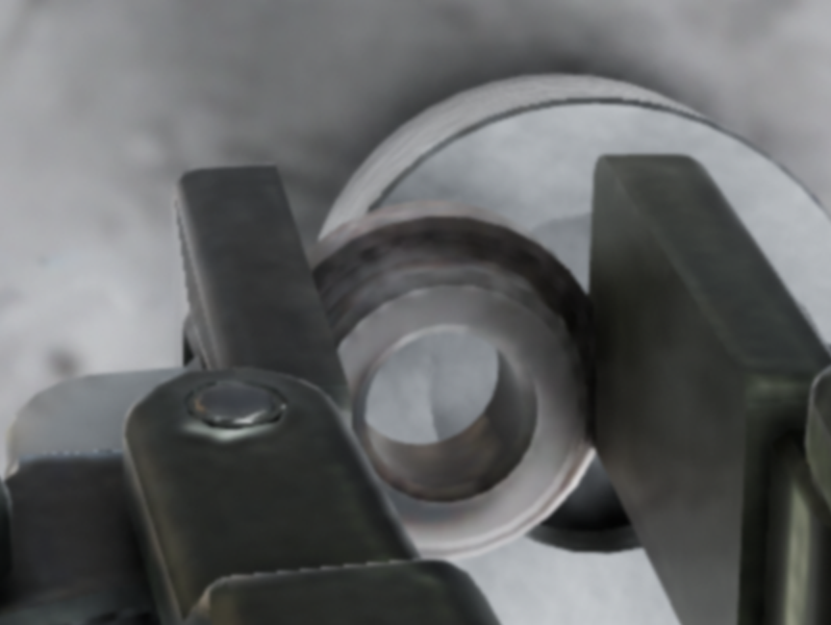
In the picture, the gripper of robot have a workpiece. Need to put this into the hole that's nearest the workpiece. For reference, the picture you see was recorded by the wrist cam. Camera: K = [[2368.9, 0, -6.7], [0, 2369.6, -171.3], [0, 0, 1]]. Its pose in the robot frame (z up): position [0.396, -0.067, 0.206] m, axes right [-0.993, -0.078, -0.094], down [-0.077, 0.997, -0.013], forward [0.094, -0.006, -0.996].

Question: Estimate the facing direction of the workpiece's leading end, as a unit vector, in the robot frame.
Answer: [0.10, -0.09, -0.99]
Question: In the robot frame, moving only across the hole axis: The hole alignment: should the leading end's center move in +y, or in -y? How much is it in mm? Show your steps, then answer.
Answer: Move right ≈ 14.3 mm, along [-1.00, -0.08, 0.00]
Move down in the image ≈ 2.9 mm, along [-0.08, 1.00, 0.00]
y: 14.3 × -0.08 + 2.9 × 1.0 = 1.8 mm
=> 1.8 mm +y
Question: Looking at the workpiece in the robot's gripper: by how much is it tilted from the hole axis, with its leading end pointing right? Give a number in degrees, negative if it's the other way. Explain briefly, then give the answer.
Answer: Leading end at x=420, y=367
10 mm back along its center line: x=446, y=412
If it were straight, that would be at x=433, y=397
The difference has a component of 13.5 px right
At about 14.67 px/mm, that's 13.5 / 14.67 = 0.9 mm
Its back end leans asin(0.9 / 10) = 5° that way, so its leading end points left
=> -5
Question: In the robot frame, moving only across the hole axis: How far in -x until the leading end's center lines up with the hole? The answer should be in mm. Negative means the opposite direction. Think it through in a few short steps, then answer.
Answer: Move right ≈ 14.3 mm, along [-1.00, -0.08, 0.00]
Move down in the image ≈ 2.9 mm, along [-0.08, 1.00, 0.00]
x: 14.3 × -1.0 + 2.9 × -0.08 = -14.5 mm
=> +14.5
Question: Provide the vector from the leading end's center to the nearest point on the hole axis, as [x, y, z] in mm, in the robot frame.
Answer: [-14.5, 1.7, 0.0]
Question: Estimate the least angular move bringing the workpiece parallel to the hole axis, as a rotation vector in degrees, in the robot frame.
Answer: [5, 6, 0]
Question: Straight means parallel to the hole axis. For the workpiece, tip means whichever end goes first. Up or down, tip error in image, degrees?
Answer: Up 6°
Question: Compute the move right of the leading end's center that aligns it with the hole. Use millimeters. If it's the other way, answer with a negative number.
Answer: +14.3
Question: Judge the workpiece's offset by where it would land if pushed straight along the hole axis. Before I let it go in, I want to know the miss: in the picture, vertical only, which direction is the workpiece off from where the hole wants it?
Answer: Up
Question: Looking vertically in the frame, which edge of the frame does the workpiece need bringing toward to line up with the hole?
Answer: The bottom edge
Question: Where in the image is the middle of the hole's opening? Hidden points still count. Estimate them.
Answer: x=599, y=382
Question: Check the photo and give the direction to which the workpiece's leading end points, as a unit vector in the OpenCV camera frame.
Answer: [0.00, -0.08, 1.00]
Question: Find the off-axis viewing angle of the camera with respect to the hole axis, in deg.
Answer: 15
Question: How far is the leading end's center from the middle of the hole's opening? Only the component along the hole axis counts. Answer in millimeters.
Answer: Unclear from nearly end-on: probably 0 to 20 mm. A side view would help.
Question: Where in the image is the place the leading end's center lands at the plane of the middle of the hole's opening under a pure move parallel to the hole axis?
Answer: x=410, y=342
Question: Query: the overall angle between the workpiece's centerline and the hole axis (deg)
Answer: 8
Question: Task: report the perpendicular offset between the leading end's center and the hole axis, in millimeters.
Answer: 14.6
